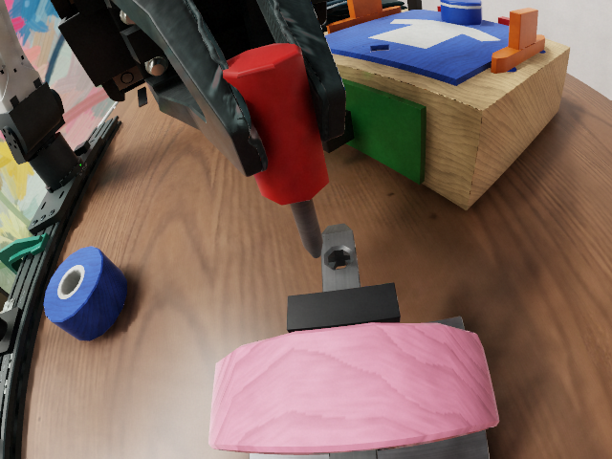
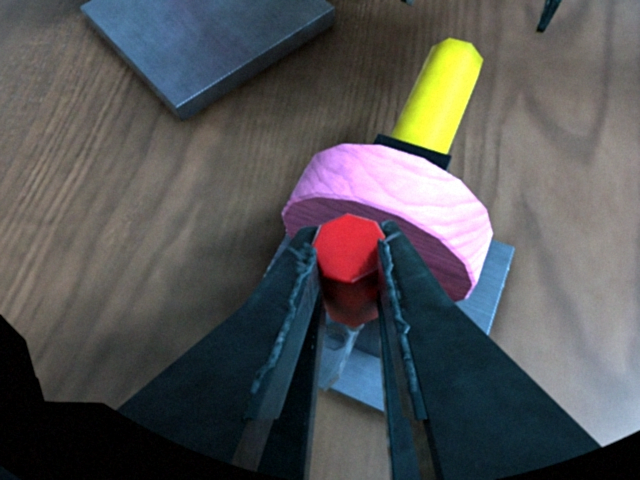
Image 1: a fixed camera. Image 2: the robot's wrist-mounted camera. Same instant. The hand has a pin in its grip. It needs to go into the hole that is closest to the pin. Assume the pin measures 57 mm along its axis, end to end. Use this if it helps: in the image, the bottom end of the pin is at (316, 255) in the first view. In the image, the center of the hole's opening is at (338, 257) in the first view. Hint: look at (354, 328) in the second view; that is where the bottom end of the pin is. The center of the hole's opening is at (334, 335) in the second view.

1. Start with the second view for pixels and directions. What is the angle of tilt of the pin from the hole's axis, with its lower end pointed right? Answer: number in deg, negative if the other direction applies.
+1

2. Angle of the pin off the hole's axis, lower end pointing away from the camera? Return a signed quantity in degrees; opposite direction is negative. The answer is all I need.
0

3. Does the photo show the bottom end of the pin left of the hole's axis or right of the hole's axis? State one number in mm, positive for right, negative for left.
+6.4

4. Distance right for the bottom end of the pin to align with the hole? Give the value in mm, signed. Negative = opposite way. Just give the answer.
-6.4

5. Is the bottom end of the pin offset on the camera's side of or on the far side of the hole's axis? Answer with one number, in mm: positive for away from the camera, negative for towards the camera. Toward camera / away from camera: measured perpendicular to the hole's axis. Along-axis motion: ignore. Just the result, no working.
+0.1
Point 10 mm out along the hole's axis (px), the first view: (333, 236)
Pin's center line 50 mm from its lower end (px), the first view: (268, 89)
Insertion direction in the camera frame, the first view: [0.22, 0.65, 0.73]
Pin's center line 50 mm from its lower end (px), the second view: (350, 260)
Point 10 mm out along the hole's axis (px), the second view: (333, 326)
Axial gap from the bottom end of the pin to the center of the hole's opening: 6.5 mm
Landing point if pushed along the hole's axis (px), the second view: (354, 334)
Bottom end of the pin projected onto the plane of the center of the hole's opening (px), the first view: (320, 267)
